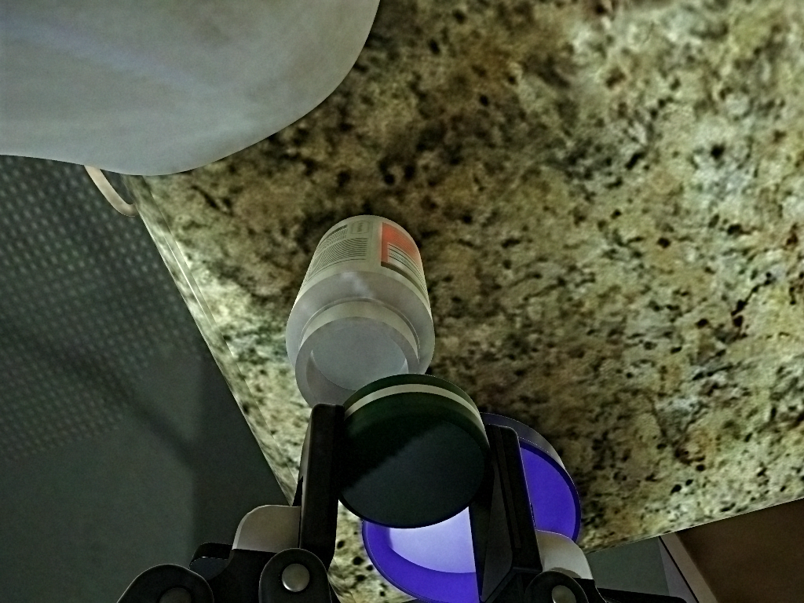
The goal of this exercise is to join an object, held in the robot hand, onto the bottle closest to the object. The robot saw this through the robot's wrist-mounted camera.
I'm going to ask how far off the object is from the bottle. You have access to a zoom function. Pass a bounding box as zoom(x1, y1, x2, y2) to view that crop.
zoom(220, 120, 590, 490)
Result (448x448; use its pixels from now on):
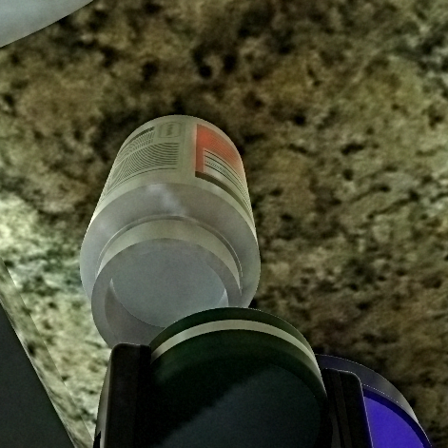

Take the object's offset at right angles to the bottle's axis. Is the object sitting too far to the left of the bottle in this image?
No

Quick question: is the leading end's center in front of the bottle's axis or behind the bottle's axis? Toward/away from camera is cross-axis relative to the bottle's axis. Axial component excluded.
Behind

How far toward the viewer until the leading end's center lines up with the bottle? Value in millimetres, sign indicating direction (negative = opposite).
3

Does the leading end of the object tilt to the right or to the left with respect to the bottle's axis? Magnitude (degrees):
3.3° left

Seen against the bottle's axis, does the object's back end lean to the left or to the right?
Right

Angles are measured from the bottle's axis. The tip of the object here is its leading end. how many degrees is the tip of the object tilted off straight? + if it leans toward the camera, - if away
+5.9°

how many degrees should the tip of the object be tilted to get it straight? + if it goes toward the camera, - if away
-5.9°
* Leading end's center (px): [226, 381]
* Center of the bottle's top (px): [166, 307]
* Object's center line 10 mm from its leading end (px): [230, 415]
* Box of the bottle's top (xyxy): [90, 237, 241, 370]
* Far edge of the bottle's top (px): [166, 371]
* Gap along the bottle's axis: 27 mm
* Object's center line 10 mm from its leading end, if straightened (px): [228, 411]
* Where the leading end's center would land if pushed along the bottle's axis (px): [222, 317]
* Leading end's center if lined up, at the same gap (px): [160, 370]
